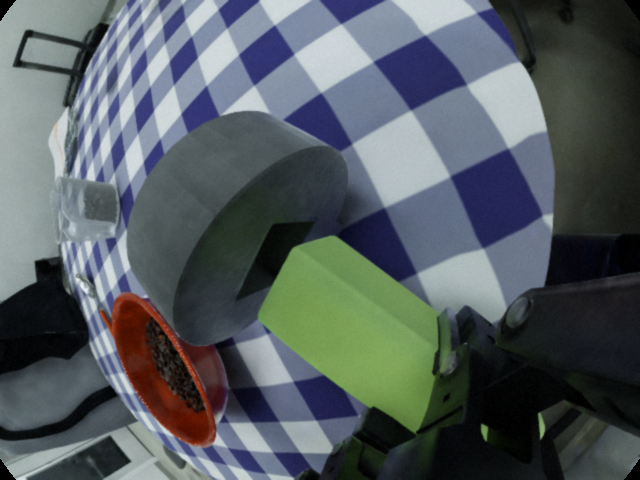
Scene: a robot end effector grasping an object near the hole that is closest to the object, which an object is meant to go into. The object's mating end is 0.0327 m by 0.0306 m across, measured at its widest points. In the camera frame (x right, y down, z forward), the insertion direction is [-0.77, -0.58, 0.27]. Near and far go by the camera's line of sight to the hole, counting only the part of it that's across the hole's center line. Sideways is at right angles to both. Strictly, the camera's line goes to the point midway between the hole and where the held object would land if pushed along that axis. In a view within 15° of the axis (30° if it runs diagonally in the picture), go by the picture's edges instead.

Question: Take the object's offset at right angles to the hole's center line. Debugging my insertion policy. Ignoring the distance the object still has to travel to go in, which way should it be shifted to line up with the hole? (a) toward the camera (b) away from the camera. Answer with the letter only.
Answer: b
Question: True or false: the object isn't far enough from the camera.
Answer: True
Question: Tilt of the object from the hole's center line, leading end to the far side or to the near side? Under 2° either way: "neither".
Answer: neither
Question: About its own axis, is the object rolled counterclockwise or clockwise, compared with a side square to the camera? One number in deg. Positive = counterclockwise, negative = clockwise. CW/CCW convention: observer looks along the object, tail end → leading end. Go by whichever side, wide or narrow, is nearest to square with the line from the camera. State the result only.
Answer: 30
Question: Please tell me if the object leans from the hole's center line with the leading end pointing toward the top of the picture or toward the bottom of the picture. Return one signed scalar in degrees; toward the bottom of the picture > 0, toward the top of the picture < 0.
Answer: 0
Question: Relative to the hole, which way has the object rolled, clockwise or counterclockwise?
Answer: counterclockwise
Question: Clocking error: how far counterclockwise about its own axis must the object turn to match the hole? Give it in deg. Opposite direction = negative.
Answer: -2
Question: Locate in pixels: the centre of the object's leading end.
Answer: (293, 271)
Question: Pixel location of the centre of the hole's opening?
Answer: (276, 258)
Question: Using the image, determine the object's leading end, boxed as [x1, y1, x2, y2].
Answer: [253, 232, 329, 315]
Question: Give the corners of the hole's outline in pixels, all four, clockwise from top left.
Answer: (272, 224), (315, 219), (279, 281), (233, 302)
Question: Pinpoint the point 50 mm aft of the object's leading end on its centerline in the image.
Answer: (405, 356)
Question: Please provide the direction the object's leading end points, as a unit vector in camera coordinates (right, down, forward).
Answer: [-0.78, -0.57, 0.26]
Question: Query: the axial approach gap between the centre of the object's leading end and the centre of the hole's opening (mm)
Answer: 10.3 mm
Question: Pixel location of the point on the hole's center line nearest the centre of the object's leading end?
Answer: (296, 274)
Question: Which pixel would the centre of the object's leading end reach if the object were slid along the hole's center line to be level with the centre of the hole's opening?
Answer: (273, 254)
